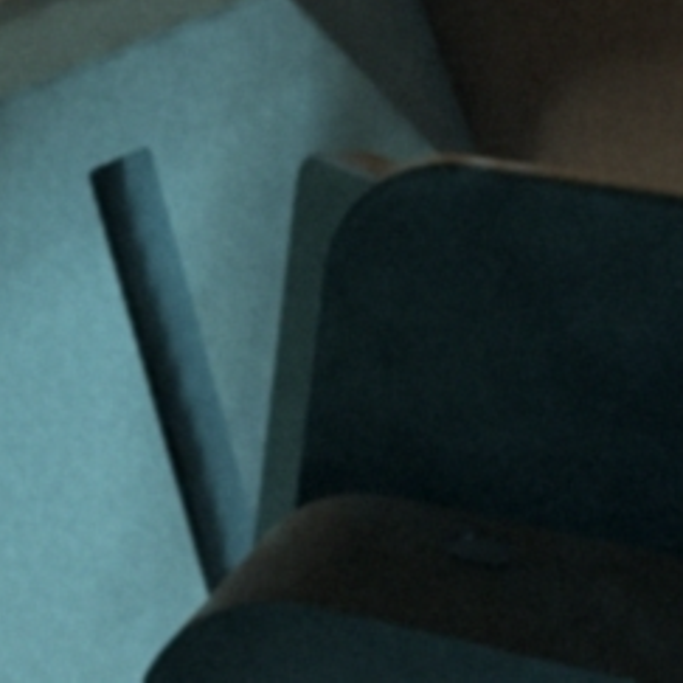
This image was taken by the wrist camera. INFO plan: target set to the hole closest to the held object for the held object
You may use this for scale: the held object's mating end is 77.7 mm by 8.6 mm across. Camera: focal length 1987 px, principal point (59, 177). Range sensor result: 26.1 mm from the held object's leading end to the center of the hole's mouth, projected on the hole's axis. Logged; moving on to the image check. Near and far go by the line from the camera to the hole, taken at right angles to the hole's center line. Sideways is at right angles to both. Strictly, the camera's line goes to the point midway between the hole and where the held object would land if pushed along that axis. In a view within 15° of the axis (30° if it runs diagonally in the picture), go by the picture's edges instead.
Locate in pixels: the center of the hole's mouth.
(192, 420)
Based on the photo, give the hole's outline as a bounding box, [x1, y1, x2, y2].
[87, 144, 287, 677]
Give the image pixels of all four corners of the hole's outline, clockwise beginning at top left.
(87, 171), (149, 144), (287, 646), (231, 677)
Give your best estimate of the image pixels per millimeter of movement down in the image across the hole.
7.3
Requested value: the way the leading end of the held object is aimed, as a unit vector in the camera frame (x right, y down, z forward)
[-0.34, -0.20, 0.92]
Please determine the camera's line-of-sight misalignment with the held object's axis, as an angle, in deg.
33 degrees
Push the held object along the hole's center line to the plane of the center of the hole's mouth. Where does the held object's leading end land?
(188, 394)
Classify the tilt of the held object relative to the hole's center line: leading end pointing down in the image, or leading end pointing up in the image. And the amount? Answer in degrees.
up, 6 degrees
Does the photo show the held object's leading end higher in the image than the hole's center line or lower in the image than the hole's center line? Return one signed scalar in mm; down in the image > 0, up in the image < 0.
-3.0
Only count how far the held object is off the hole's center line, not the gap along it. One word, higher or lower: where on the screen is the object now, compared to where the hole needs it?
higher
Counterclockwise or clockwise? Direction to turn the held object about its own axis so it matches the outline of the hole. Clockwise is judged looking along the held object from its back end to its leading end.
counterclockwise
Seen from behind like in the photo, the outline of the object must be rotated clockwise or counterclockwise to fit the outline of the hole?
counterclockwise
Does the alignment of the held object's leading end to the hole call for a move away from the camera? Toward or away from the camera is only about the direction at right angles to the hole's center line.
yes
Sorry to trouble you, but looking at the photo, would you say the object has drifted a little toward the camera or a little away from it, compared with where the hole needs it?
toward
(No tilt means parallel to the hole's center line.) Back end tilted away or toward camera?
toward
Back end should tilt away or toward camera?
away
